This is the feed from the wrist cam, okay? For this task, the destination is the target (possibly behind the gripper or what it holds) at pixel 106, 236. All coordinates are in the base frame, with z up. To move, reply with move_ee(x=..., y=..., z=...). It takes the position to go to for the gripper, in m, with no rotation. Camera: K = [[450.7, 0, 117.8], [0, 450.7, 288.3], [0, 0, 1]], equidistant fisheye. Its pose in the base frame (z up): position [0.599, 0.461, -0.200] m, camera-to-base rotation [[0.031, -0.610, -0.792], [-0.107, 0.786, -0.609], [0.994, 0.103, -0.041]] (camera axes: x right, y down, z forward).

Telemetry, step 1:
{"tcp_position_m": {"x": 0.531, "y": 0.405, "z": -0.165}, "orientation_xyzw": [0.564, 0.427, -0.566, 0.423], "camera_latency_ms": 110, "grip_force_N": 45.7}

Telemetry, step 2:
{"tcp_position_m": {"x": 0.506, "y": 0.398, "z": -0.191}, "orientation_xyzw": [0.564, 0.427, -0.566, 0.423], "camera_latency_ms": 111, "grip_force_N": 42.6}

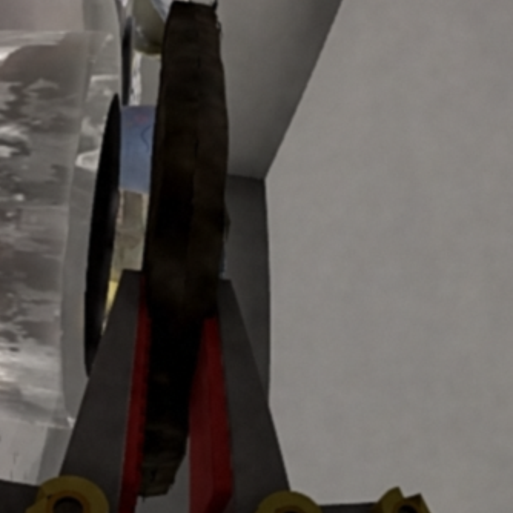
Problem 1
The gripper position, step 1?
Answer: {"x": 0.531, "y": 0.405, "z": -0.165}
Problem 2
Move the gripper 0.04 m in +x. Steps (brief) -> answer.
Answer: Now at {"x": 0.506, "y": 0.398, "z": -0.191}
Move by {"x": 0.040, "y": 0.000, "z": 0.000}
x: 0.506 + 0.040 = 0.546
y: 0.398 + 0.000 = 0.398
z: -0.191 + 0.000 = -0.191
So: move_ee(x=0.546, y=0.398, z=-0.191)
